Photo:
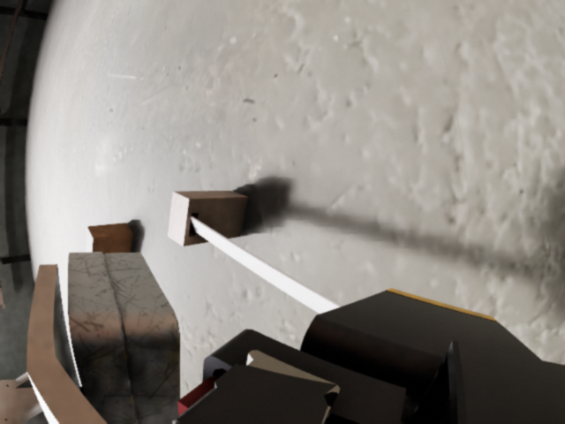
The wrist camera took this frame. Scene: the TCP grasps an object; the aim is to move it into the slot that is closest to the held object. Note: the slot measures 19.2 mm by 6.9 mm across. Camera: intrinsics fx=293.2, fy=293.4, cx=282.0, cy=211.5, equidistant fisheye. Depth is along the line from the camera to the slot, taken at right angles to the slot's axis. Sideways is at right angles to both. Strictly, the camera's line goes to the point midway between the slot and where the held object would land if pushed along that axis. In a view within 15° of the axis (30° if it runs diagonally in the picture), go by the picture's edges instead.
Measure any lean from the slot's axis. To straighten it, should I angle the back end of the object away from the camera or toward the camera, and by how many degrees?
Away from the camera, 10 degrees
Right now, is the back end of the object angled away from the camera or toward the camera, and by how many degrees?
Toward the camera, 10 degrees
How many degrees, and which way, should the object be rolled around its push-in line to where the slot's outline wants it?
28° clockwise.
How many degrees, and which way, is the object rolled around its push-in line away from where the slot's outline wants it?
28° counterclockwise.
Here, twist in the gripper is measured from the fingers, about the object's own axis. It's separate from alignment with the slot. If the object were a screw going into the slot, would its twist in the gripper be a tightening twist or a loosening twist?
It would be a loosening twist of 28 degrees.
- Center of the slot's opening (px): (193, 224)
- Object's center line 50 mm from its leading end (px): (229, 248)
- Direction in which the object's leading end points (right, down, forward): [-0.68, -0.27, 0.68]
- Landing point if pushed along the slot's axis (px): (193, 224)
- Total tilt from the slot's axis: 10 deg
